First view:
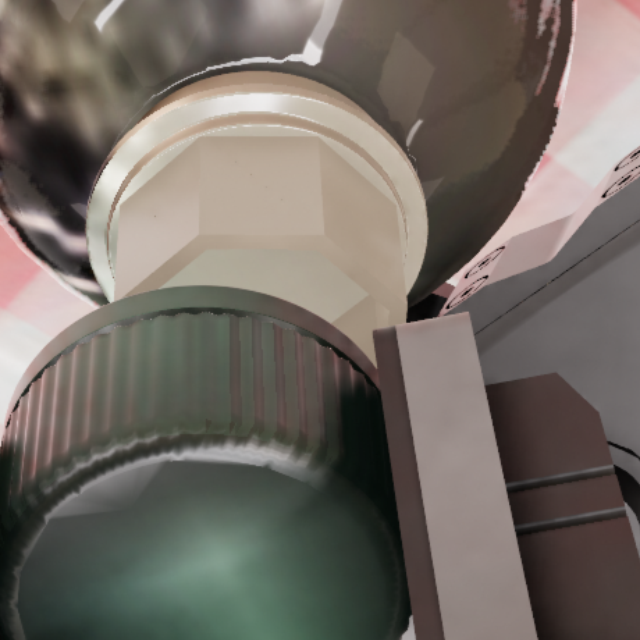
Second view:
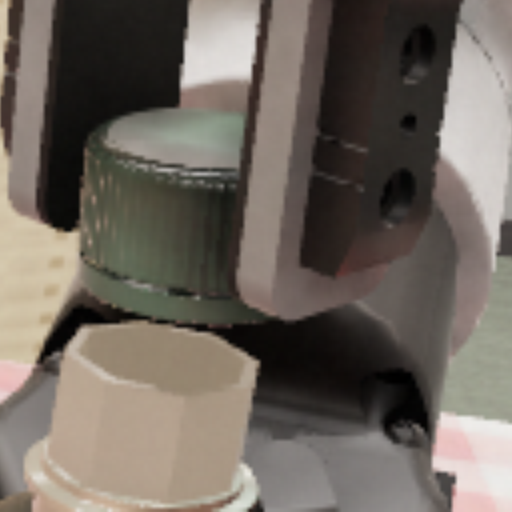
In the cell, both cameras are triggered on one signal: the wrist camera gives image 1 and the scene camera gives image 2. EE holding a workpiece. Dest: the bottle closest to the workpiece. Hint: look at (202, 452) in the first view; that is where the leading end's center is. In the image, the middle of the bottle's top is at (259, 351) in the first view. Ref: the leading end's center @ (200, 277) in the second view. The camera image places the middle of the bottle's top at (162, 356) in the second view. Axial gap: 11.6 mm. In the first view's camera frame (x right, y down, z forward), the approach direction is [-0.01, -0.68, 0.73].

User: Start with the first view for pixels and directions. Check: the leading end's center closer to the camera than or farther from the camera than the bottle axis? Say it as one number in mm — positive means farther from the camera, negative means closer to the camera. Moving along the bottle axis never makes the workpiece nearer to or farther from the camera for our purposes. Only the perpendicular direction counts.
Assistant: 0
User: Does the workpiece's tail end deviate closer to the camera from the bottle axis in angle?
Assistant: yes
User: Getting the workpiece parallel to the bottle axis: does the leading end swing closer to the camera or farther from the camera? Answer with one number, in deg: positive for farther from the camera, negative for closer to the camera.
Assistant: -5
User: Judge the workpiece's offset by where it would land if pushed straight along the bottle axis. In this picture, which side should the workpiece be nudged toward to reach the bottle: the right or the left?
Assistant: It should be nudged toward the right.
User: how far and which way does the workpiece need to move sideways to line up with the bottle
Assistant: 4 mm right
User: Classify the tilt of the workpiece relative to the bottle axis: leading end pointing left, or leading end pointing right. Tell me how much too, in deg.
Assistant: 0°
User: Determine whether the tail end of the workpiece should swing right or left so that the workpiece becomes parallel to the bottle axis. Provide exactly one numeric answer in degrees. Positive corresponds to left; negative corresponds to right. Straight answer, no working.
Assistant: 0
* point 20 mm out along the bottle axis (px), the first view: (263, 528)
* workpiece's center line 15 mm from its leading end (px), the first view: (201, 582)
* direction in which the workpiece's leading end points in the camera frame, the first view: [-0.02, -0.61, 0.79]
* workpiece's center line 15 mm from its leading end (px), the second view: (211, 157)
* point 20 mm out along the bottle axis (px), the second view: (189, 199)
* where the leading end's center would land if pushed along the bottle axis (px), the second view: (185, 369)
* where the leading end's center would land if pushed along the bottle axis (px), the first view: (203, 353)
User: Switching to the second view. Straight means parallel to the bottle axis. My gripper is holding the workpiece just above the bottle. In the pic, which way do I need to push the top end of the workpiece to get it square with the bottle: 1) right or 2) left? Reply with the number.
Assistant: 1
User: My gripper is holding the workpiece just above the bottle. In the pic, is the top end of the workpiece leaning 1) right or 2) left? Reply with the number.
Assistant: 2
